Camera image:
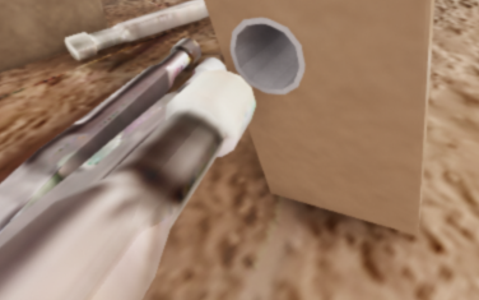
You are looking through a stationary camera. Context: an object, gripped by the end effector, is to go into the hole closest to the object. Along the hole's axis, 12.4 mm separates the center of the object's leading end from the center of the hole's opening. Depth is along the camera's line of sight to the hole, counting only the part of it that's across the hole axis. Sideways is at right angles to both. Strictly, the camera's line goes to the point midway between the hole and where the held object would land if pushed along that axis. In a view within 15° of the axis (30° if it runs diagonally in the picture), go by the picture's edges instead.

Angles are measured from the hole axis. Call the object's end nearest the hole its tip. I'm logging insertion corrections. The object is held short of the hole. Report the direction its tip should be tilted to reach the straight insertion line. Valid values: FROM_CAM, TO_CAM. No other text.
TO_CAM

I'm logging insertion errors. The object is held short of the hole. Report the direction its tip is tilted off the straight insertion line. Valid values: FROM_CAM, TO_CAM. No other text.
FROM_CAM

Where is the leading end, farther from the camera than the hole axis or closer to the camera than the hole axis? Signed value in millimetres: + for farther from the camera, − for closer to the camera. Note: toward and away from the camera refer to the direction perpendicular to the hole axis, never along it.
11

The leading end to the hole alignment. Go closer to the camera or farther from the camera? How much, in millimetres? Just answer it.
closer, 11 mm
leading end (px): [226, 96]
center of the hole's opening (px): [265, 58]
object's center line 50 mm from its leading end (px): [89, 262]
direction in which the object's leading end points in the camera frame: [0.26, -0.49, 0.83]
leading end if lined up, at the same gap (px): [243, 77]
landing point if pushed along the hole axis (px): [247, 77]
